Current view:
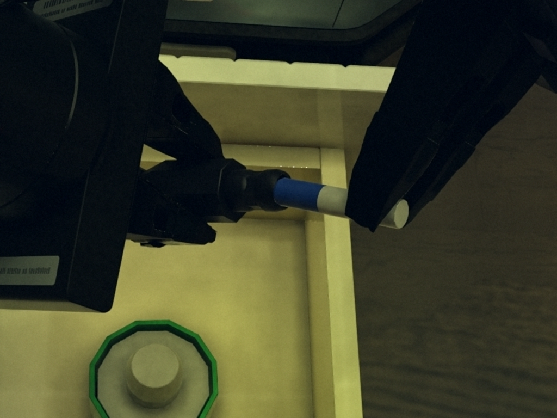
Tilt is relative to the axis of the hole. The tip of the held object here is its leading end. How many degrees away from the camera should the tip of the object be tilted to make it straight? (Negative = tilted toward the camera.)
-4°

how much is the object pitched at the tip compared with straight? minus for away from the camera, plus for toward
-4°

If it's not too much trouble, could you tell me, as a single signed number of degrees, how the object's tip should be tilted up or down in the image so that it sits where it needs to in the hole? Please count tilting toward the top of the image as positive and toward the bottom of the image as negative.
-9°

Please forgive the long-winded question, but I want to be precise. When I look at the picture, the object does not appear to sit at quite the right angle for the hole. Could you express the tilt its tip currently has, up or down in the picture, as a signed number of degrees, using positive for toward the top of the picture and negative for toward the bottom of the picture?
+9°

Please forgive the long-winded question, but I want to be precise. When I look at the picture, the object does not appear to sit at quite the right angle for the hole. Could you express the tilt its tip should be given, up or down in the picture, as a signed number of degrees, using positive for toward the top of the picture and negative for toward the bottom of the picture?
-9°

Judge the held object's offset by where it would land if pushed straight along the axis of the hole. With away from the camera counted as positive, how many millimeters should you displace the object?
7 mm
